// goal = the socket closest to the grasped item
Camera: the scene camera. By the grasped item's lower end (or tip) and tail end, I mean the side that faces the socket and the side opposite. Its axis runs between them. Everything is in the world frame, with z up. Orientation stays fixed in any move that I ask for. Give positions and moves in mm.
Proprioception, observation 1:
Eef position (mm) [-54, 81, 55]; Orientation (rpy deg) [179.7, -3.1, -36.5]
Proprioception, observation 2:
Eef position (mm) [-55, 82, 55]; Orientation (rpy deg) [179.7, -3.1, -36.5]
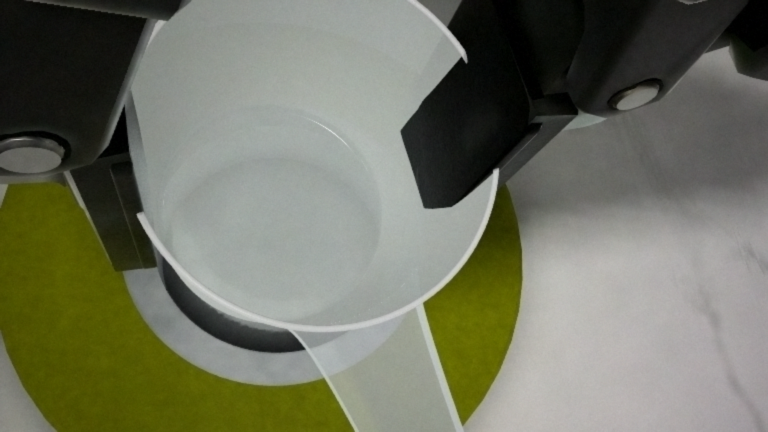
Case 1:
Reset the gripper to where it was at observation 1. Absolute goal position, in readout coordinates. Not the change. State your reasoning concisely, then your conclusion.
Now at [-55, 82, 55]
Move by [1, -1, 0]
x: -55 + 1 = -54
y: 82 - 1 = 81
z: 55 + 0 = 55
So: [-54, 81, 55]

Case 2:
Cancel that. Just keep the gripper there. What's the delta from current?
[0, 0, 0]
